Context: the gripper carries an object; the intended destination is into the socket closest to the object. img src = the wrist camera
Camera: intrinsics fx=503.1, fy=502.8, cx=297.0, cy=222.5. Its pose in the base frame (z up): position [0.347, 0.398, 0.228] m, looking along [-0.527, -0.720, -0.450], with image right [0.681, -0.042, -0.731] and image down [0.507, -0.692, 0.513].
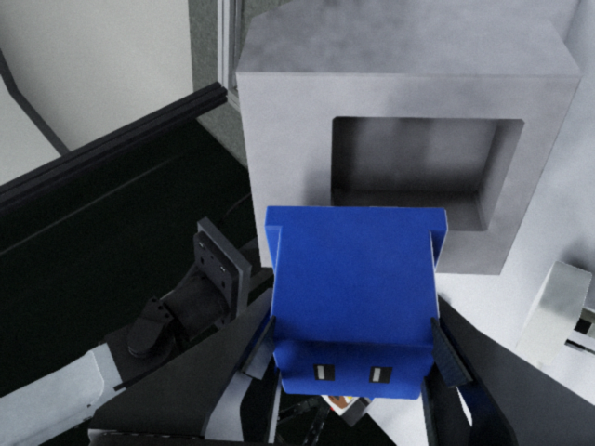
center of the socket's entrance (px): (416, 179)
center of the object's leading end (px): (353, 245)
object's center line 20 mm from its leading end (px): (352, 298)
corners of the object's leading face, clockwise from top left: (265, 203), (446, 205), (425, 280), (280, 276)
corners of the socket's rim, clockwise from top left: (332, 116), (526, 119), (486, 231), (329, 227)
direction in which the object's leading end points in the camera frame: [0.07, -0.81, 0.58]
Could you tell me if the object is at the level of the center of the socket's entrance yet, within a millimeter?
no
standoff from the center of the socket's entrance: 0.013 m
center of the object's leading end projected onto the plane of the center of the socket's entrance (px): (352, 217)
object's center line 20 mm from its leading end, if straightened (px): (353, 293)
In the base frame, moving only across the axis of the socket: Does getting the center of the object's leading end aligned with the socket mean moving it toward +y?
yes
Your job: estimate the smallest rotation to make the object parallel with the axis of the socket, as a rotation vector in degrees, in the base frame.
[-6, 0, 6]
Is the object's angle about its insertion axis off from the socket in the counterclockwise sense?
Yes.
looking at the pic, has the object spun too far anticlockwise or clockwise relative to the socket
anticlockwise
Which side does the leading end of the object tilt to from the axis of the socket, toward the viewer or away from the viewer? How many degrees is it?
8.3 degrees toward
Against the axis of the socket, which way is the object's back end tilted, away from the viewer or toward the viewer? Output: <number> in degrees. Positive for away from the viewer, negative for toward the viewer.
+8.3
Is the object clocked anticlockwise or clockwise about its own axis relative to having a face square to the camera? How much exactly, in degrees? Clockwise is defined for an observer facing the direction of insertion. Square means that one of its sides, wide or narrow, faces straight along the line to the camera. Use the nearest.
0.9 degrees clockwise
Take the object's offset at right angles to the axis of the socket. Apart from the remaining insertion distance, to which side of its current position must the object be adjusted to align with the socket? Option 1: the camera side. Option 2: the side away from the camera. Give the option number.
1
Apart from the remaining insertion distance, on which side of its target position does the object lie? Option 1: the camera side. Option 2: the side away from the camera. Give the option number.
2
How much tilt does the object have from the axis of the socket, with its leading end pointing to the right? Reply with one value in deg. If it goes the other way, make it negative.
+1.3
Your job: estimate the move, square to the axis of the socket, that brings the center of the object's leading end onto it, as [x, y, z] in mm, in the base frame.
[14.7, 18.4, -13.6]
